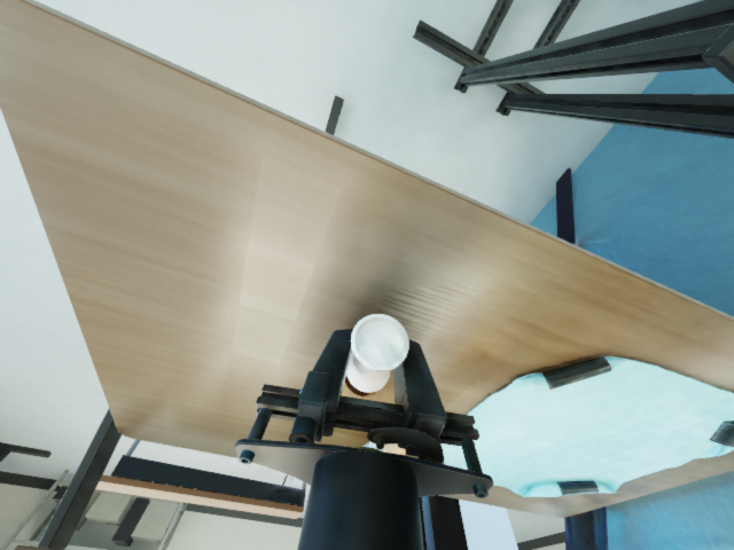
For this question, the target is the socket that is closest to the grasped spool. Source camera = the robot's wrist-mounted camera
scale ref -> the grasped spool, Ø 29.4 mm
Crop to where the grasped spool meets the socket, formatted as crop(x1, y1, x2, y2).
crop(290, 300, 410, 420)
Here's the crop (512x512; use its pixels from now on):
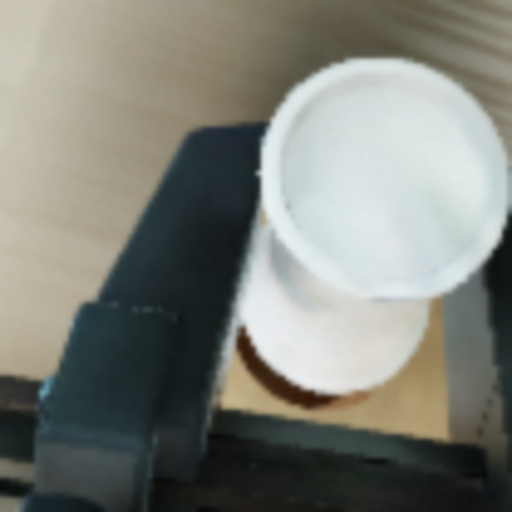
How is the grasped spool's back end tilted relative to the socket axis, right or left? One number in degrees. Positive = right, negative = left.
-3
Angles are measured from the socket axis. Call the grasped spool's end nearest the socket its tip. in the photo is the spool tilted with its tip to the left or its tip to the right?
right
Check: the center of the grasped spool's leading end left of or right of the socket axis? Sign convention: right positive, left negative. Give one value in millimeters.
+0.9
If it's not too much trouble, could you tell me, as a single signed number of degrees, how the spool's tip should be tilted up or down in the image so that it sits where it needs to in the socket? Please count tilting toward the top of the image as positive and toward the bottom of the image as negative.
+10°
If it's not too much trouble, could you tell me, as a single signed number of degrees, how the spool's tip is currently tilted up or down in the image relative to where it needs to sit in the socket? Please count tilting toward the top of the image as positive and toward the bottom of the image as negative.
-10°
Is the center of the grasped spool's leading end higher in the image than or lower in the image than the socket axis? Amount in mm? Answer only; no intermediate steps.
1.8 mm higher
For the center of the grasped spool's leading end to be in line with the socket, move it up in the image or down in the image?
Down
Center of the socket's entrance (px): (323, 306)
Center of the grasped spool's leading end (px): (334, 291)
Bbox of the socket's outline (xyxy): [228, 210, 416, 410]
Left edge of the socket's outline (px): (228, 305)
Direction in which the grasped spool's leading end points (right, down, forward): [-0.11, 0.57, 0.81]
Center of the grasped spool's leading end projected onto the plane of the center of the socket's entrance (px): (329, 294)
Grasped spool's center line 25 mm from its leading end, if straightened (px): (366, 273)
